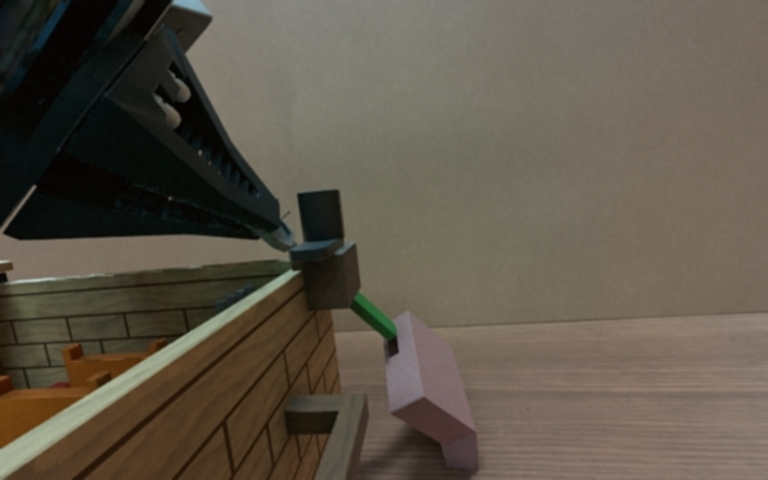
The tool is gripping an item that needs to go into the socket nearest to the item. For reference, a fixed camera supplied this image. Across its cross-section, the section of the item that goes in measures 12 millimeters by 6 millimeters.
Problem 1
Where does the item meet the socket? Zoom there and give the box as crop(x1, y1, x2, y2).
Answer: crop(330, 290, 430, 390)
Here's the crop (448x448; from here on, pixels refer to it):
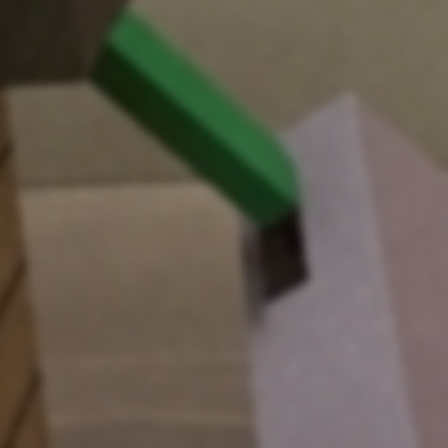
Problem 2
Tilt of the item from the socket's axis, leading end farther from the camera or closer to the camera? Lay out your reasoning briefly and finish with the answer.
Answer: If it were straight, the item would be seen about 50° from end-on
It's seen about 54° from end-on
Its back end leans 54 - 50 = 4° farther from the camera, so its leading end points closer to the camera
Answer: closer
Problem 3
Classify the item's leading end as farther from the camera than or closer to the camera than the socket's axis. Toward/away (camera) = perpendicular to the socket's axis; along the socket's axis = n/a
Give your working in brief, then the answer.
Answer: Leading end at [282, 195], socket at [282, 250]
Gap along the axis ≈ 3.7 mm
Pushed straight in, it lands at [299, 208]
Its miss has a component of 10.2 px farther from the camera
Scale that way ≈ 4.98 px/mm
Offset = 10.2 / 4.98 = 2.0 mm
Answer: farther
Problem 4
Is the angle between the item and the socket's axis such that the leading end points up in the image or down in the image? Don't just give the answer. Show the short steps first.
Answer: Leading end at [282, 195]
30 mm back along its center line: [133, 65]
If it were straight, that would be at [133, 79]
The difference has a component of 11.9 px up in the image
At about 8.16 px/mm, that's 11.9 / 8.16 = 1.5 mm
Its back end leans asin(1.5 / 30) = 3° that way, so its leading end points down in the image
Answer: down
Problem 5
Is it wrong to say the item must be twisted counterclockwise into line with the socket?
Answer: Yes
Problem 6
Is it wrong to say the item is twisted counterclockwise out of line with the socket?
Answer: No
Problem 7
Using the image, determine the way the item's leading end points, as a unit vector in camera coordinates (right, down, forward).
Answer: [0.64, 0.66, 0.40]
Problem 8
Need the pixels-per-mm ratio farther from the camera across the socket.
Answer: 5.0
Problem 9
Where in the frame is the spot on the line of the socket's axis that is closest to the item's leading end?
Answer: [265, 238]
